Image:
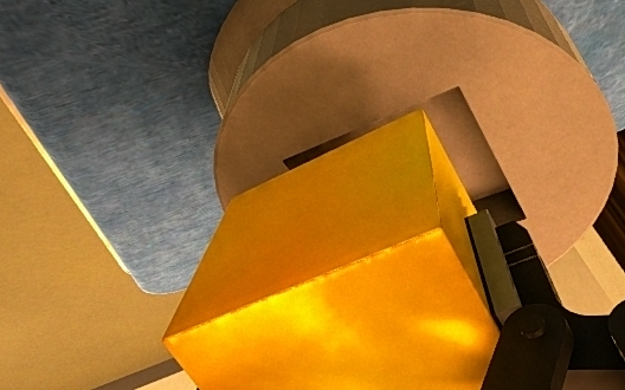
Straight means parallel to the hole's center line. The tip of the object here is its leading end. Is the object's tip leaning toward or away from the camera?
It's leaning away from the camera.
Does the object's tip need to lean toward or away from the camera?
It needs to lean toward the camera.
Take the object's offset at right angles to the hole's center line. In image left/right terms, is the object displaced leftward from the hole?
Yes
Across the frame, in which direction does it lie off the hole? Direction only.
left
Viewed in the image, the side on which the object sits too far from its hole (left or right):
Left
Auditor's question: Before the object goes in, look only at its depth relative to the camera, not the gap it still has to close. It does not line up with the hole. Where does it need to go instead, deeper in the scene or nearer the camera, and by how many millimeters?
Deeper in the scene, 9.5 mm
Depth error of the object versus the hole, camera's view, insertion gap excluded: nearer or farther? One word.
nearer
